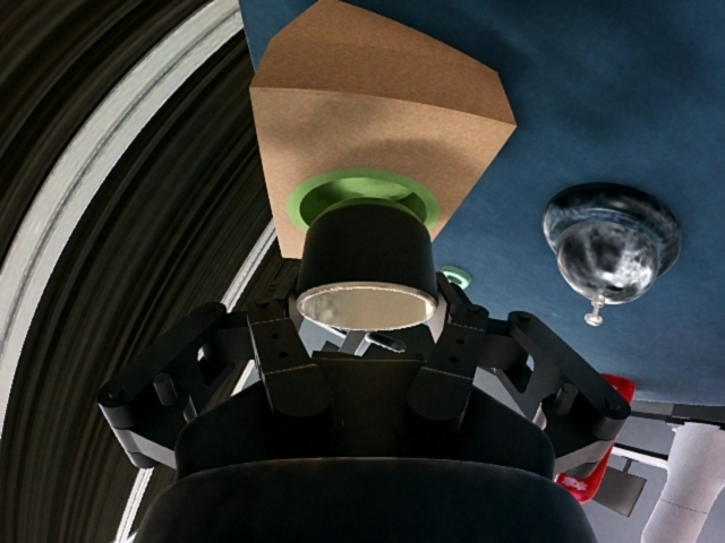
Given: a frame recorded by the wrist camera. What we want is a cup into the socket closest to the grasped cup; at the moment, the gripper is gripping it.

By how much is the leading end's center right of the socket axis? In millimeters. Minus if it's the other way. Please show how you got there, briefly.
Leading end at (368, 227), socket at (363, 215)
Gap along the axis ≈ 6.6 mm
Pushed straight in, it lands at (368, 215)
Its miss has a component of 5.7 px right
Scale that way ≈ 2.1 px/mm
Offset = 5.7 / 2.1 = 2.7 mm
So: 2.7
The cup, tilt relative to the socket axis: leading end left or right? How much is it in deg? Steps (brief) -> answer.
Leading end at (368, 227)
30 mm back along its center line: (367, 286)
If it were straight, that would be at (366, 288)
The difference has a component of 0.7 px right
At about 2.33 px/mm, that's 0.7 / 2.33 = 0.3 mm
Its rear end leans asin(0.3 / 30) = 1° that way, so its leading end points left
So: left, 1 degree
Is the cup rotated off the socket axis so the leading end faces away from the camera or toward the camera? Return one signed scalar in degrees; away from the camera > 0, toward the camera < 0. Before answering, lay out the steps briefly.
Leading end at (368, 227)
30 mm back along its center line: (367, 286)
If it were straight, that would be at (366, 288)
The difference has a component of 1.7 px toward the camera
At about 0.7 px/mm, that's 1.7 / 0.7 = 2.4 mm
Its rear end leans asin(2.4 / 30) = 5° that way, so its leading end points away from the camera
So: 5
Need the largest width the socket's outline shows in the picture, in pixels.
128 px
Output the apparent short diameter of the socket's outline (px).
65 px
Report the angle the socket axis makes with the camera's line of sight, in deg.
60 degrees
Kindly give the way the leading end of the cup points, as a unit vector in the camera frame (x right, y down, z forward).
[0.03, -0.90, 0.43]
